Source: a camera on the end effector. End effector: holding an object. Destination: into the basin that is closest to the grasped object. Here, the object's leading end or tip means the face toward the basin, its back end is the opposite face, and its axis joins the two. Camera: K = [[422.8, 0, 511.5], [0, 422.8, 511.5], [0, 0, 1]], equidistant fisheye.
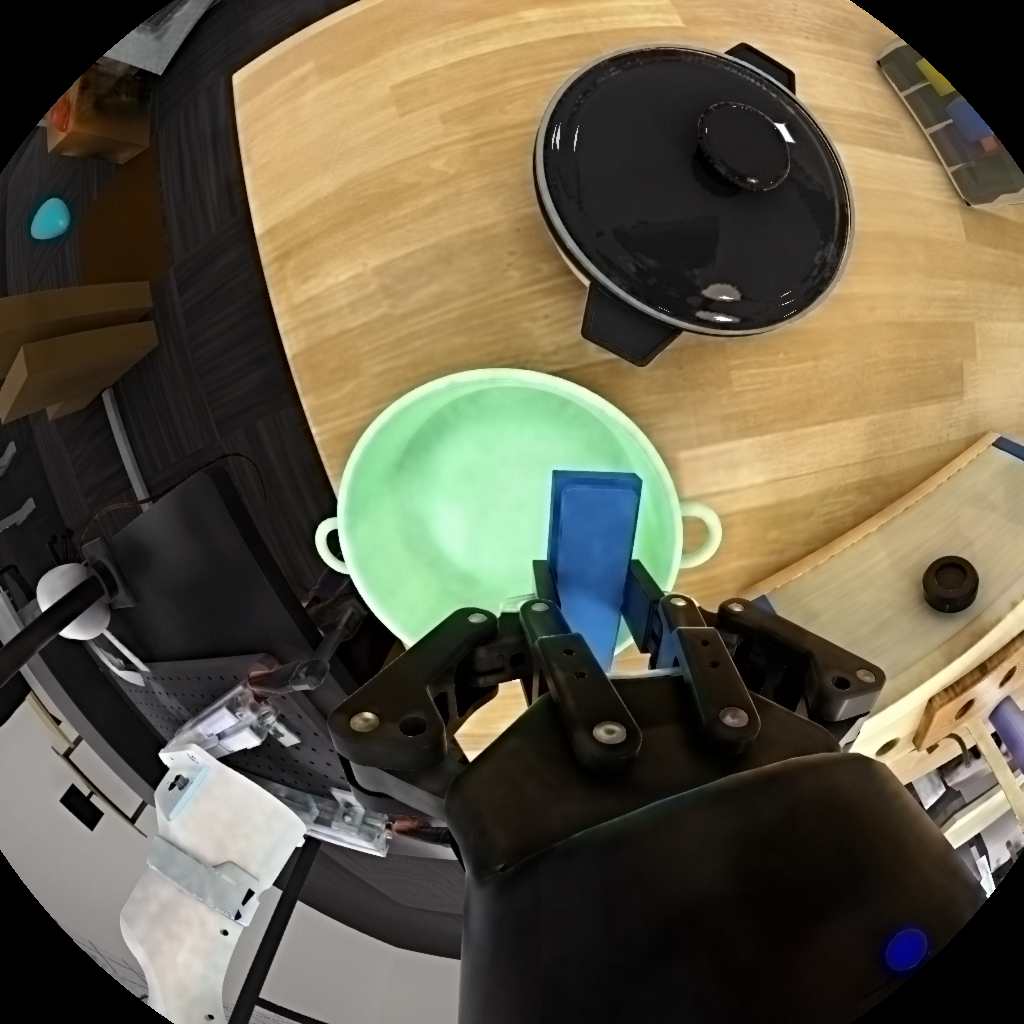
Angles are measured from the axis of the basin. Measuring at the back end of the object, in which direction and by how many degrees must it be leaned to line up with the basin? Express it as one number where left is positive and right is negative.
+7°
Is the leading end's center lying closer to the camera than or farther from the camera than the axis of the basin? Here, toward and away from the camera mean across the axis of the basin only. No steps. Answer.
Farther
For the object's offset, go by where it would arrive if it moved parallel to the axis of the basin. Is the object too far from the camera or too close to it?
Too far from the camera, by 4.3 mm.
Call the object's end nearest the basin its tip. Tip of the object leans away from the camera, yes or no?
Yes
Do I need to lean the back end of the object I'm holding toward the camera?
No.
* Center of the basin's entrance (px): [500, 555]
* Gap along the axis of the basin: 8.0 mm
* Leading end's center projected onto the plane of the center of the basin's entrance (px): [582, 573]
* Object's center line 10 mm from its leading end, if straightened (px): [583, 597]
